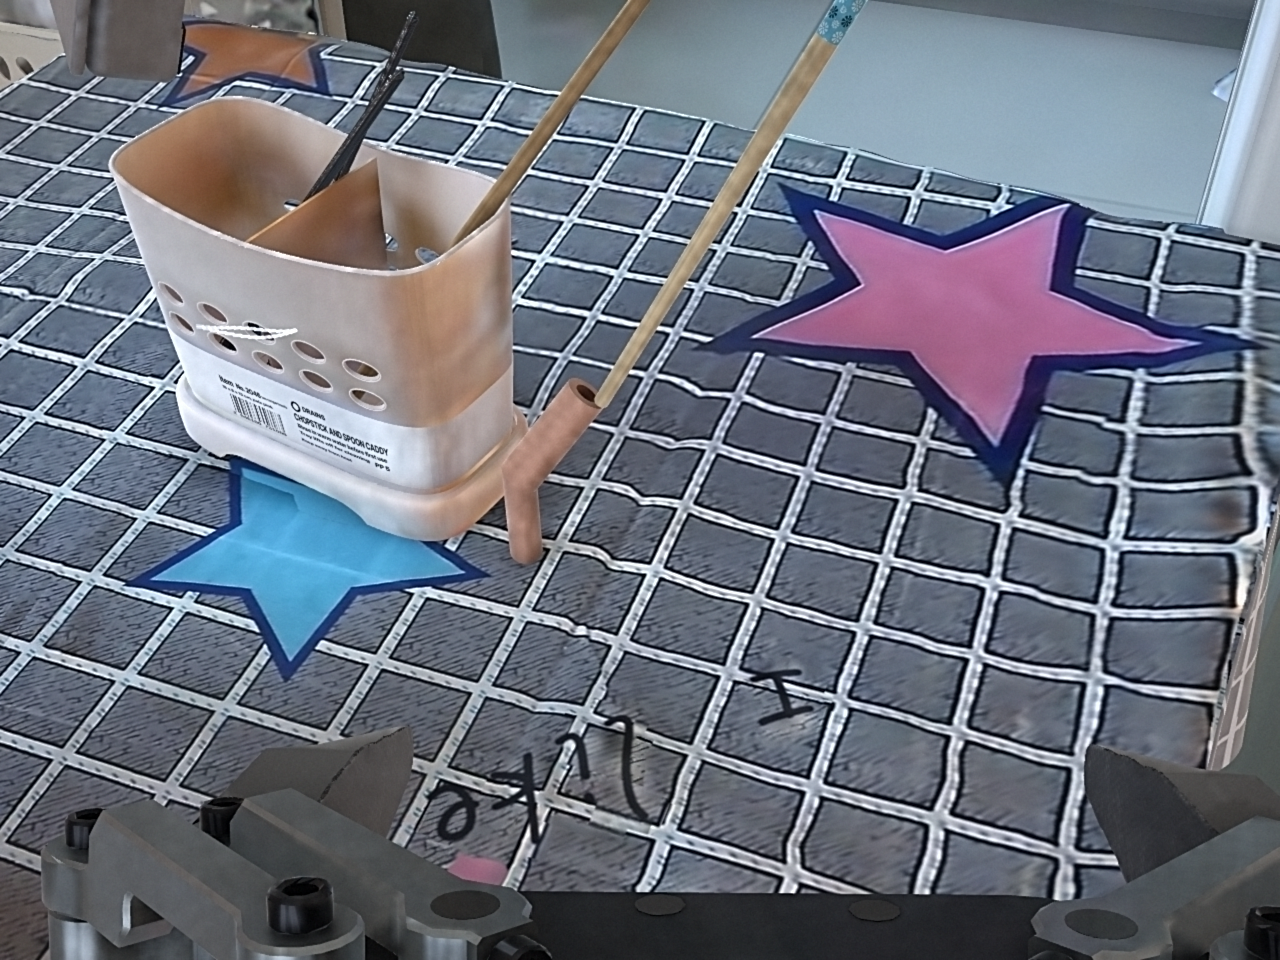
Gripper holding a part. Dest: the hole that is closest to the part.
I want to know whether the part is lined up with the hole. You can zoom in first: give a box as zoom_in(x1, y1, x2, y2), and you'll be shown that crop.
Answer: zoom_in(540, 350, 650, 460)
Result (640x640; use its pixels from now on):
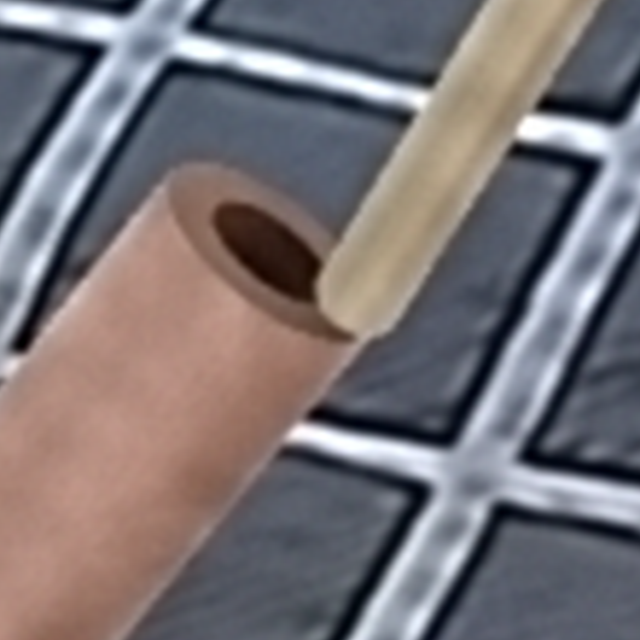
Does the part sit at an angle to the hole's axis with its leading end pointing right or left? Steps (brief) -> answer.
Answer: Leading end at (348, 314)
20 mm back along its center line: (496, 76)
If it were straight, that would be at (526, 95)
The difference has a component of 35.3 px left
At about 15.59 px/mm, that's 35.3 / 15.59 = 2.3 mm
Its back end leans asin(2.3 / 20) = 7° that way, so its leading end points right
Final answer: Right
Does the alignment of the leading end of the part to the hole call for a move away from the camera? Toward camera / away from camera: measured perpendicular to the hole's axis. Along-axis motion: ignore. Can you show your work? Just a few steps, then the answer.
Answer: Leading end at (348, 314), hole at (271, 252)
Gap along the axis ≈ 2.8 mm
Pushed straight in, it lands at (323, 344)
Its miss has a component of 39.0 px toward the camera
Scale that way ≈ 6.44 px/mm
Offset = 39.0 / 6.44 = 6.1 mm
Final answer: Yes
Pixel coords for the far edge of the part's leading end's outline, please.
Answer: (360, 298)
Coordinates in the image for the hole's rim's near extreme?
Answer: (251, 276)
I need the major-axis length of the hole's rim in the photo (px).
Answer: 145 px
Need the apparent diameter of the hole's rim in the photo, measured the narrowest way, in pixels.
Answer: 61 px
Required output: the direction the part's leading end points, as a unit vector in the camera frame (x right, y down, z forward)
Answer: [-0.49, 0.74, 0.46]
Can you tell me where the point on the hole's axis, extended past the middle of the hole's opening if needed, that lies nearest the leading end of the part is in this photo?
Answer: (296, 221)
